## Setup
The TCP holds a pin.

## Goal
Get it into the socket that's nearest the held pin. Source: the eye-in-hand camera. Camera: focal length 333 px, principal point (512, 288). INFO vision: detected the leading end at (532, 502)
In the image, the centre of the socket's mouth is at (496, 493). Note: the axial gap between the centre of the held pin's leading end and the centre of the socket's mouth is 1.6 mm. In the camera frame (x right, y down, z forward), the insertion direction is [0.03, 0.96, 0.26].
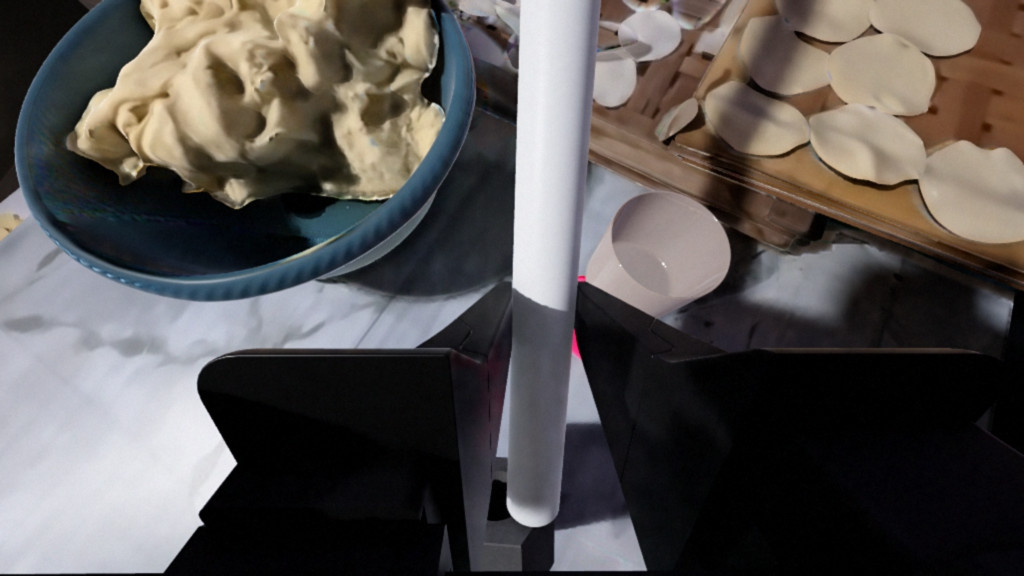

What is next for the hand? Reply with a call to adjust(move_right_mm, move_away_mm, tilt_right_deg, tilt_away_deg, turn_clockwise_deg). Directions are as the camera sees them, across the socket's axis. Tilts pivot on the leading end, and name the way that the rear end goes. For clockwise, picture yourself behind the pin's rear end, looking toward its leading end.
adjust(-14.0, 6.1, -3, 0, 0)

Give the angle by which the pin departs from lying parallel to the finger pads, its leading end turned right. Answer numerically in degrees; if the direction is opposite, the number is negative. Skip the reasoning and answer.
-1
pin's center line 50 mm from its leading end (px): (539, 386)
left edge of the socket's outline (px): (467, 495)
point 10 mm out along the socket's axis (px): (495, 473)
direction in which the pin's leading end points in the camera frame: [-0.03, 0.96, 0.27]
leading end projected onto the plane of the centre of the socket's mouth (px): (532, 505)
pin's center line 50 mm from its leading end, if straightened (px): (530, 386)
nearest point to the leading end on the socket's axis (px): (496, 490)
